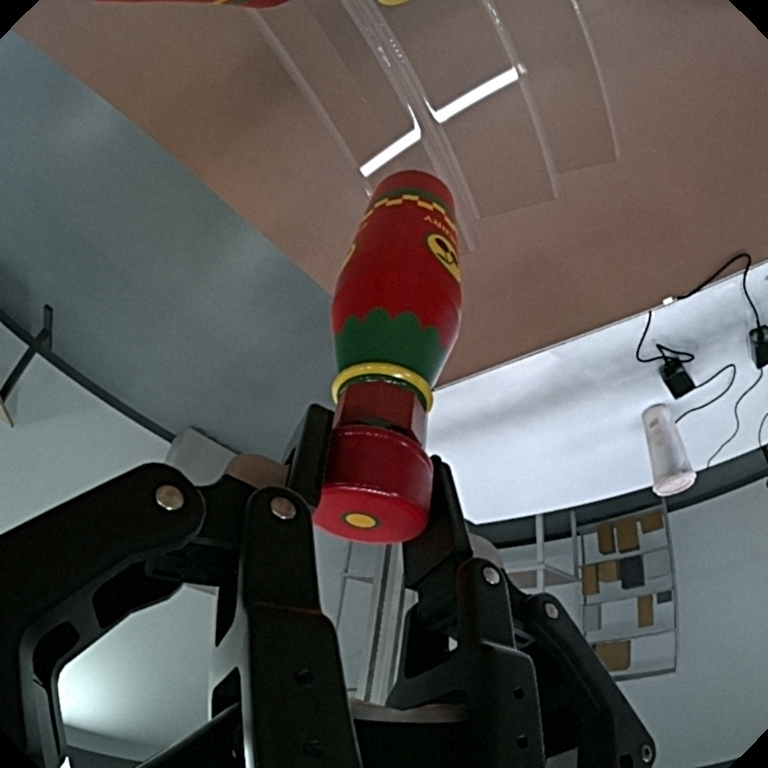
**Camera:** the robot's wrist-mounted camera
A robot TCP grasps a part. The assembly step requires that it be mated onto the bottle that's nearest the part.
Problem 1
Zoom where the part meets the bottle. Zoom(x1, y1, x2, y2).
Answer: zoom(240, 360, 480, 600)
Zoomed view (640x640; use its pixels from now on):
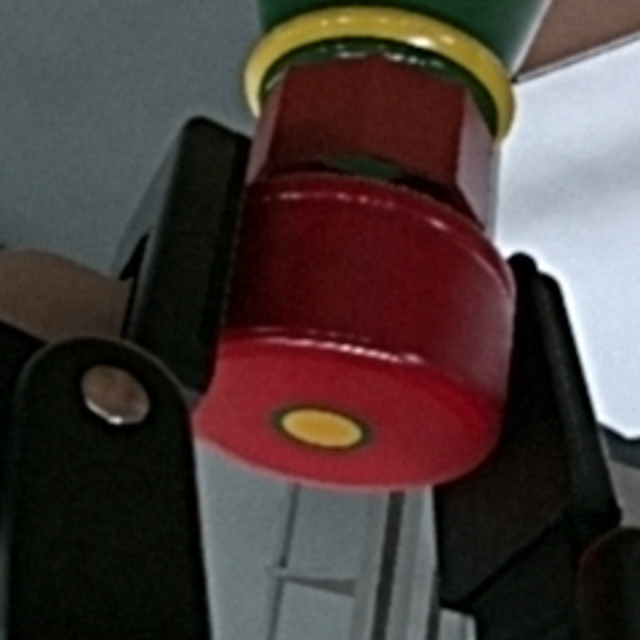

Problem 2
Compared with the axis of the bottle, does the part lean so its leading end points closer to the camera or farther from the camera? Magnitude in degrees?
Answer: 9° farther

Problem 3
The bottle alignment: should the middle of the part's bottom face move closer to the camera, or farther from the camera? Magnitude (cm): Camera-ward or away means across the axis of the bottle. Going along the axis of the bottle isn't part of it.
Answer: 0.69 cm farther

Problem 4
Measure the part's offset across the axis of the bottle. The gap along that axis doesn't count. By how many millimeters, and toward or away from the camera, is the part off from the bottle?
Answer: 6.9 mm toward the camera.

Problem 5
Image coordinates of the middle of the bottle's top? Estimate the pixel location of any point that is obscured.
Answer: (361, 216)

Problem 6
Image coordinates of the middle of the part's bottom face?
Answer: (350, 275)

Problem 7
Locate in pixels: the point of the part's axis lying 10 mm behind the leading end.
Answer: (335, 353)

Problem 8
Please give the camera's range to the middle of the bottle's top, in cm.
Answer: 11.6 cm

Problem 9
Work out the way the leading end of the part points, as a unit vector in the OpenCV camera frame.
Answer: [0.13, -0.67, 0.73]

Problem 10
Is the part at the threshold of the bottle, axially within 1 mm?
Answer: no

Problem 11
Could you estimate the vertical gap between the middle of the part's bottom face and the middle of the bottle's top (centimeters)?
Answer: 1.12

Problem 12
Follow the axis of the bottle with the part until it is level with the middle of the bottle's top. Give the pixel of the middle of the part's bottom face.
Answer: (364, 188)
